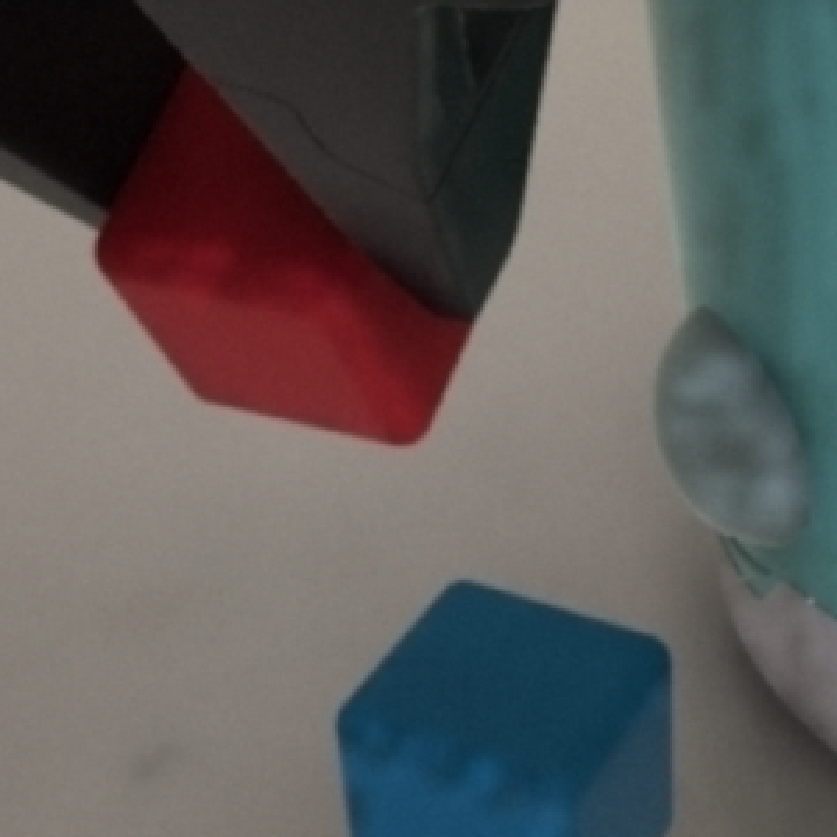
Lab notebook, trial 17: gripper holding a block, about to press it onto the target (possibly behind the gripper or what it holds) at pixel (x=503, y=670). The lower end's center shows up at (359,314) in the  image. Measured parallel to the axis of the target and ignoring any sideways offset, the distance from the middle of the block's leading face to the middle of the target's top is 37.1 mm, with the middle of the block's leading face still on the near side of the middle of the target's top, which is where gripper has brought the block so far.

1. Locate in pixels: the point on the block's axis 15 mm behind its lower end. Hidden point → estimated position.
(307,224)
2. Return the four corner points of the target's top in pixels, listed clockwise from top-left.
(454,567), (673,633), (561,789), (329,708)
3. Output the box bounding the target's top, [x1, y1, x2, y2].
[329, 567, 673, 789]
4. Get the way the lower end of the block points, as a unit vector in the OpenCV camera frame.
[0.30, 0.54, 0.79]
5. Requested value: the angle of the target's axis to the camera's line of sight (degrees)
50
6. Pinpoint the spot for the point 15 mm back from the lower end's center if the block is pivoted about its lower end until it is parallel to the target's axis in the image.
(344,170)
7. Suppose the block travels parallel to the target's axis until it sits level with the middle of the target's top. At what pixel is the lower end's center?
(392,626)
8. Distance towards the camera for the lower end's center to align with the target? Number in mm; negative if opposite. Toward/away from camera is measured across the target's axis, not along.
8
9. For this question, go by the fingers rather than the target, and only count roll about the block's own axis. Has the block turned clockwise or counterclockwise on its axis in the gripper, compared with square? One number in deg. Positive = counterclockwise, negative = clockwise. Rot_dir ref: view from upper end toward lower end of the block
0
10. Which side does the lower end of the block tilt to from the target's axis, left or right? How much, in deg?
14° right
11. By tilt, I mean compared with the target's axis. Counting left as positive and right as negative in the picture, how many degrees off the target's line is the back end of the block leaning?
14°
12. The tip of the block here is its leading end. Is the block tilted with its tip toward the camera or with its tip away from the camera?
It's tilted 26° with its tip away from the camera.
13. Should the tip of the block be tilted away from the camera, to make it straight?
No
